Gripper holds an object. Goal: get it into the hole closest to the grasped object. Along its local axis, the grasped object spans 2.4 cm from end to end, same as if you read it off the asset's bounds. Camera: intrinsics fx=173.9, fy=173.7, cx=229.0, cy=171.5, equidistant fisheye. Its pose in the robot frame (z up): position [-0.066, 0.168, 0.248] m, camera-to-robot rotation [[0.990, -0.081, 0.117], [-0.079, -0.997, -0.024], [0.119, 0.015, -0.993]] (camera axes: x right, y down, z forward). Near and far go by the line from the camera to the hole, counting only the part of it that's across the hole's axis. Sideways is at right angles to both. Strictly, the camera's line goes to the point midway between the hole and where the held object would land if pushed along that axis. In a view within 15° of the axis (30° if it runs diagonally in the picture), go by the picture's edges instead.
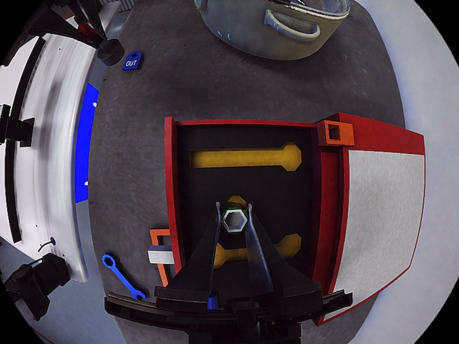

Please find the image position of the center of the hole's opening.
(233, 209)

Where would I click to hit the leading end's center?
(230, 213)

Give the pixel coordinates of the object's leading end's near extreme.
(224, 203)

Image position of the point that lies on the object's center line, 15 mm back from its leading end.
(232, 218)

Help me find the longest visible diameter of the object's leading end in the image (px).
25

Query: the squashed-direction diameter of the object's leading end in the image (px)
23

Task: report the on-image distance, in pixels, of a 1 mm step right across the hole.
1.1

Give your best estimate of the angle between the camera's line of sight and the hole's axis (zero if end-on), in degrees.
15

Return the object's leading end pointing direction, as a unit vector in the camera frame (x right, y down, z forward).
[-0.12, 0.00, 0.99]

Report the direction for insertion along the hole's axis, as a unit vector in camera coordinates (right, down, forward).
[-0.12, -0.01, 0.99]

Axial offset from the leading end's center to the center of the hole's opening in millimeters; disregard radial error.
Unclear at this size: probably 0 to 3 mm. A closer look would help.

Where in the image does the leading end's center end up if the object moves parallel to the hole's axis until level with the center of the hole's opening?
(230, 213)

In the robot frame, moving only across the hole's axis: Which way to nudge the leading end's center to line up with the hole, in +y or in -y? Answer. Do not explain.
+y

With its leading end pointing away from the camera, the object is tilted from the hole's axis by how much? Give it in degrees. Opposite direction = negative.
1

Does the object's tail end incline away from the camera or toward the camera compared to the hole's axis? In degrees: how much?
1 deg toward

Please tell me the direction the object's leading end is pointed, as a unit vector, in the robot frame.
[0.00, -0.02, -1.00]

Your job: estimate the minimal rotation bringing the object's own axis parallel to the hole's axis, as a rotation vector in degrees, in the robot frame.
[1, 0, 0]

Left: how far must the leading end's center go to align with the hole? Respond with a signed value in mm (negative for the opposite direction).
-4.6

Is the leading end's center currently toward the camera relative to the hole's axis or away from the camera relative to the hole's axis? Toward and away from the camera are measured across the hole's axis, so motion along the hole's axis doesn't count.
Away

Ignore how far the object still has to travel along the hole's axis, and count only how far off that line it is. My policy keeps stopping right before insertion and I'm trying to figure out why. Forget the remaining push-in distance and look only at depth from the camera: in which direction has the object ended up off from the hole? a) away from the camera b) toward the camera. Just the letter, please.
a

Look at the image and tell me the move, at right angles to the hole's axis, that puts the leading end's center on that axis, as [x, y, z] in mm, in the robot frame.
[3.4, 3.7, 0.0]
